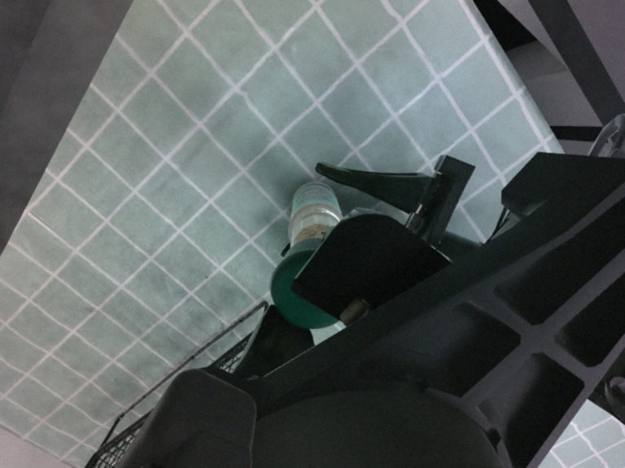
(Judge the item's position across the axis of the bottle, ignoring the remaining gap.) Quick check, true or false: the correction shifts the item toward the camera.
True
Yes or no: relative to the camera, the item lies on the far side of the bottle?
Yes
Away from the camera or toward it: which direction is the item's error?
Away from the camera.
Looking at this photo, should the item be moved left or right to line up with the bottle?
It should be moved right.
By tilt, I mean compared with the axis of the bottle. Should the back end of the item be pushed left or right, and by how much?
Right, 4°
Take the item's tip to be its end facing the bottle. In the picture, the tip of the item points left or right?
right
